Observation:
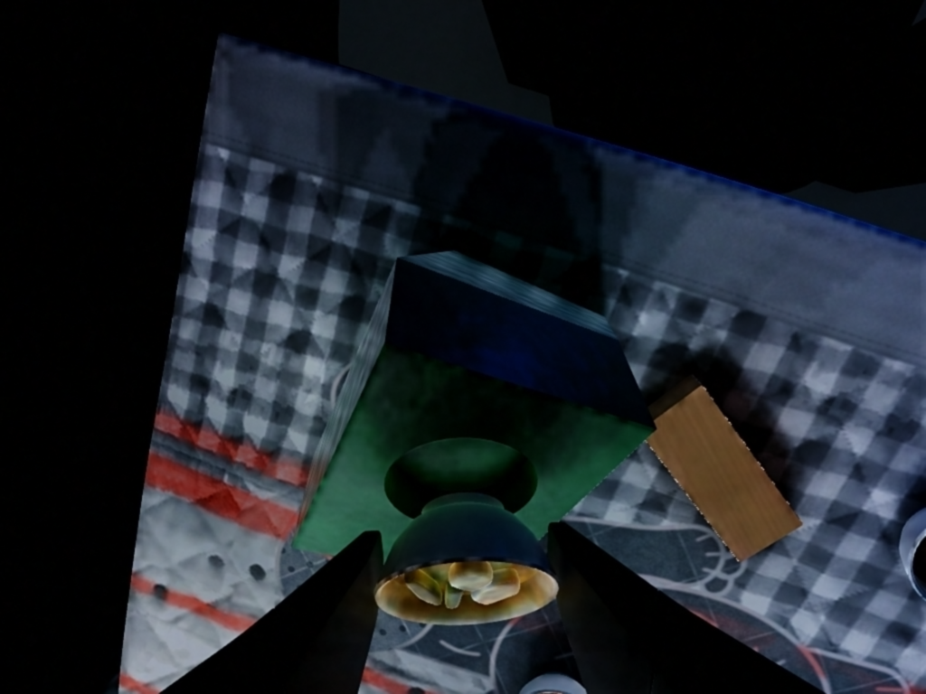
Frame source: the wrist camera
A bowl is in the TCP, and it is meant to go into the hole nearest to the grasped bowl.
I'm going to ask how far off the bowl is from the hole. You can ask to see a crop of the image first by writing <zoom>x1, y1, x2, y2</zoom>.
<zoom>340, 360, 590, 610</zoom>
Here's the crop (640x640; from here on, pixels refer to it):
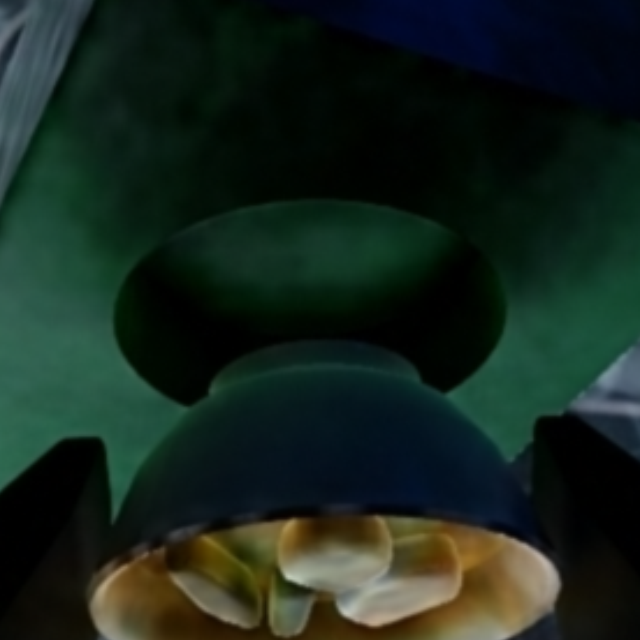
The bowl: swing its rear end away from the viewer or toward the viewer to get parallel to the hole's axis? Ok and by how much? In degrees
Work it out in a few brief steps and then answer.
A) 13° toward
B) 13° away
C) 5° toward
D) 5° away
Leading end at [315, 391]
20 mm back along its center line: [326, 604]
If it were straight, that would be at [323, 596]
The difference has a component of 8.9 px away from the viewer
At about 4.96 px/mm, that's 8.9 / 4.96 = 1.8 mm
Its rear end leans asin(1.8 / 20) = 5° that way, so its leading end points toward the viewer
Final answer: C
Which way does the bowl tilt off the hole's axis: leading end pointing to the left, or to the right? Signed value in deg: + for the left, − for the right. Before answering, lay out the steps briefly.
Leading end at [315, 391]
20 mm back along its center line: [326, 604]
If it were straight, that would be at [323, 596]
The difference has a component of 3.0 px to the right
At about 11.34 px/mm, that's 3.0 / 11.34 = 0.3 mm
Its rear end leans asin(0.3 / 20) = 1° that way, so its leading end points to the left
Final answer: 1
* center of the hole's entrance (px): [310, 325]
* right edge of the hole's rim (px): [506, 317]
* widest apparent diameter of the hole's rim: 394 px
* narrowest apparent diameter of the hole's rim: 228 px
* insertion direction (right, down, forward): [-0.03, -0.64, 0.77]
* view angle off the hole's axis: 56°
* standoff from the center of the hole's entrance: 7.3 mm
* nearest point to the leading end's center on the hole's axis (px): [313, 388]
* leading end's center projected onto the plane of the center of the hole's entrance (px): [313, 328]
